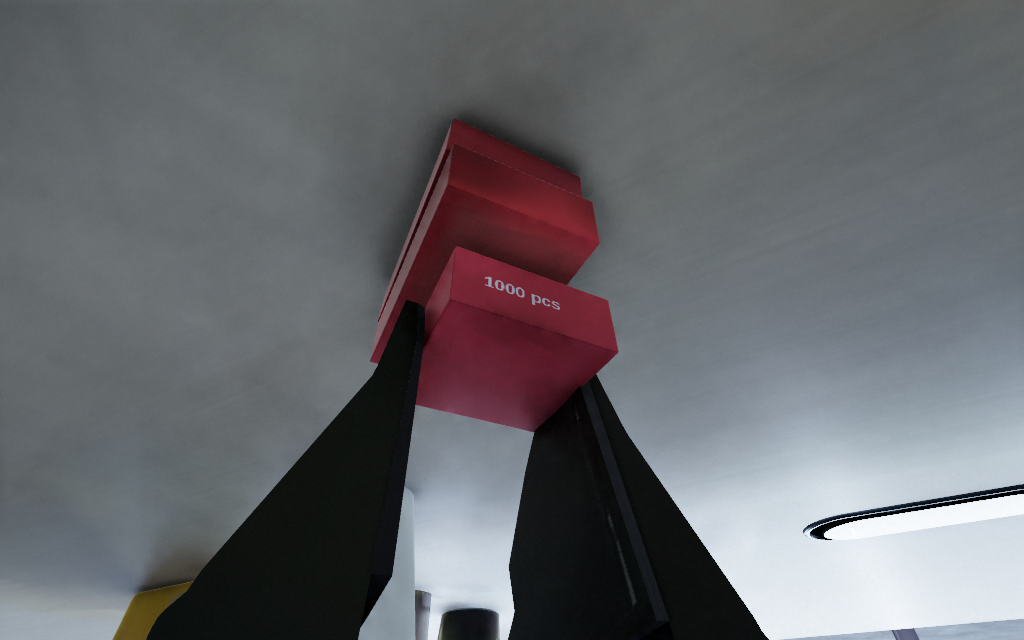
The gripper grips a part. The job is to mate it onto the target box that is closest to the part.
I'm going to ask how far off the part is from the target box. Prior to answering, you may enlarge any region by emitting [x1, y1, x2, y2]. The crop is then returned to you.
[300, 10, 760, 470]
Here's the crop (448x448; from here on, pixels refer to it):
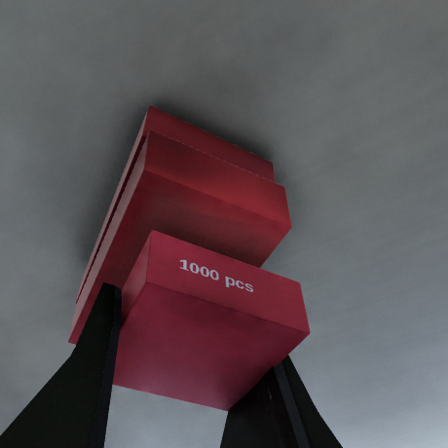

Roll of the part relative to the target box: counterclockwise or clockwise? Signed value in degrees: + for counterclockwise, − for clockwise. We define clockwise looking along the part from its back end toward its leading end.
0

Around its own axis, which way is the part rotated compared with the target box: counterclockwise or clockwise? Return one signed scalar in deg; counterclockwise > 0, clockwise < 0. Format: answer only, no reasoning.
0

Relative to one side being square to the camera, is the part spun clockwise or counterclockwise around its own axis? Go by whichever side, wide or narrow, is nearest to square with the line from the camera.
Clockwise

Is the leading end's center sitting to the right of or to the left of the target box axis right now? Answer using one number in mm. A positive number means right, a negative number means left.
8

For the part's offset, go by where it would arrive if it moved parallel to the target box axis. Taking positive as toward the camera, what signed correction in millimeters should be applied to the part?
-4 mm

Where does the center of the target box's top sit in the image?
(165, 293)

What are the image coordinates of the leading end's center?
(195, 307)

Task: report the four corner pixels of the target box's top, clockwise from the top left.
(144, 166), (293, 227), (178, 371), (66, 343)

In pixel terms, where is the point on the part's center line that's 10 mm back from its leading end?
(194, 337)

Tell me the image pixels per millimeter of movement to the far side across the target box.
2.4

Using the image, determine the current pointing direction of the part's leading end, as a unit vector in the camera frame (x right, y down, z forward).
[-0.01, -0.74, 0.67]

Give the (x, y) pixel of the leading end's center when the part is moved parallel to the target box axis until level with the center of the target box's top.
(195, 283)

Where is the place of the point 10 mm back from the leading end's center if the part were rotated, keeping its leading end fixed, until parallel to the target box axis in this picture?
(195, 337)
